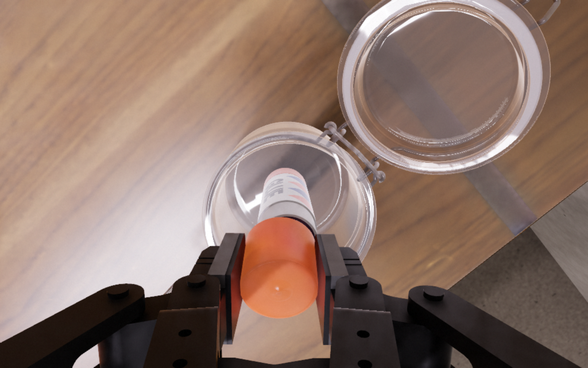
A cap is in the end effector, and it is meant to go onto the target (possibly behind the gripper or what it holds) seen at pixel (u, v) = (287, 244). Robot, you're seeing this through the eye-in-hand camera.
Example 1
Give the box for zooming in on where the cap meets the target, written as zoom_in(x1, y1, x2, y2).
zoom_in(210, 180, 360, 330)
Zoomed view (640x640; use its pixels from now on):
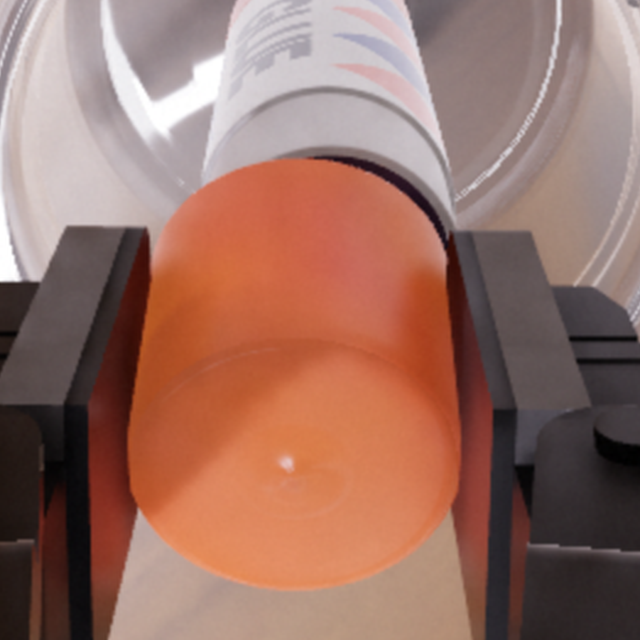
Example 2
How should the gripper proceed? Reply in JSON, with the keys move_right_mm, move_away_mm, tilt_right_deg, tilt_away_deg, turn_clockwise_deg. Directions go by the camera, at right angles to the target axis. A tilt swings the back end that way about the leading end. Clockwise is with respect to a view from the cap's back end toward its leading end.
{"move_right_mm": 2.7, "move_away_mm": 0.5, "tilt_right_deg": 1, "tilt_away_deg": -15, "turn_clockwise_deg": 0}
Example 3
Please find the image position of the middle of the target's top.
(329, 275)
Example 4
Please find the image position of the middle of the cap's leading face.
(299, 284)
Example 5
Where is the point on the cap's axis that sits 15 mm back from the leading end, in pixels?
(296, 391)
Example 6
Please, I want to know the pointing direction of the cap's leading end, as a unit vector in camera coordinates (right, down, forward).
[-0.01, -0.46, 0.89]
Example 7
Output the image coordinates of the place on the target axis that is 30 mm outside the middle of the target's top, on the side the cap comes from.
(334, 415)
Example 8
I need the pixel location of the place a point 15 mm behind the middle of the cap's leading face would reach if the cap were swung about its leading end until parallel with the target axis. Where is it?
(299, 350)
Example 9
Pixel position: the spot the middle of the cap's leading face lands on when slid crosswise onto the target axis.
(329, 289)
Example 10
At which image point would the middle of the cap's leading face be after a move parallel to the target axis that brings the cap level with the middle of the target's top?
(299, 270)
